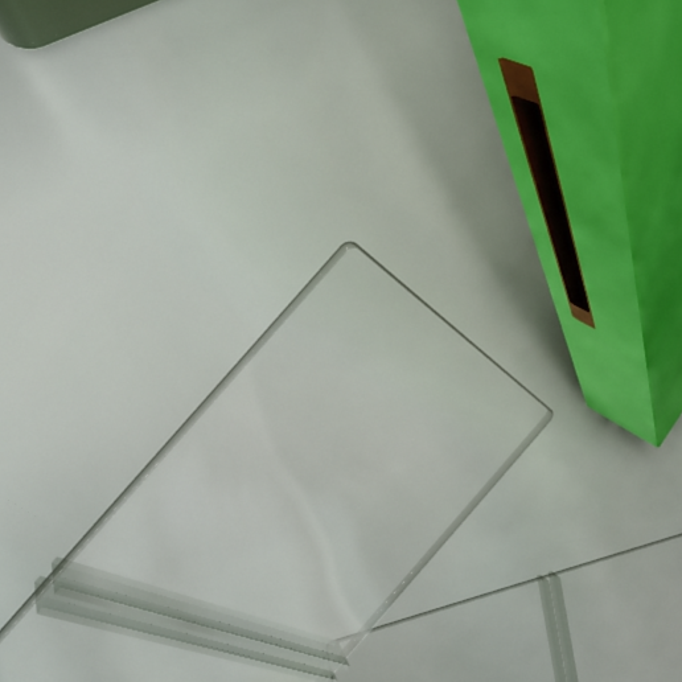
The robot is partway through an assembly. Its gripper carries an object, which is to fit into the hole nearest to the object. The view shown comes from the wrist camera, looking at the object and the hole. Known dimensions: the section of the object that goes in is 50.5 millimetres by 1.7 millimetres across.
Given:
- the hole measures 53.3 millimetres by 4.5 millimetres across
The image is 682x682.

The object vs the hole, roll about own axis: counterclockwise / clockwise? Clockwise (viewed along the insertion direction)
Counterclockwise
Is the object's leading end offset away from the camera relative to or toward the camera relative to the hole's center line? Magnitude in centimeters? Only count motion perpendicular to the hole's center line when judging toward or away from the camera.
Toward, 0.48 cm
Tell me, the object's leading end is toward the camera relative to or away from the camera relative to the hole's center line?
Toward
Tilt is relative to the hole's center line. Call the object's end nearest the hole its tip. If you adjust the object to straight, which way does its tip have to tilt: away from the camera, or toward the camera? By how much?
Away from the camera, 14 degrees
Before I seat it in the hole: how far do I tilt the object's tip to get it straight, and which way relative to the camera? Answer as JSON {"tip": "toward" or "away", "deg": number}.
{"tip": "away", "deg": 14}
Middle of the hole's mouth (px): (557, 223)
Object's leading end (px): (469, 339)
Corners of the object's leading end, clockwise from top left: (347, 235), (551, 409), (557, 414), (352, 240)
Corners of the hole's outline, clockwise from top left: (511, 95), (538, 105), (589, 312), (570, 302)
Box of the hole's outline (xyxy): [511, 95, 589, 312]
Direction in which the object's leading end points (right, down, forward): [0.66, -0.75, 0.03]
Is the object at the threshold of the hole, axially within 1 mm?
No
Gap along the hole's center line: 2.48 cm
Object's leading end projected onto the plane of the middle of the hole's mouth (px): (567, 213)
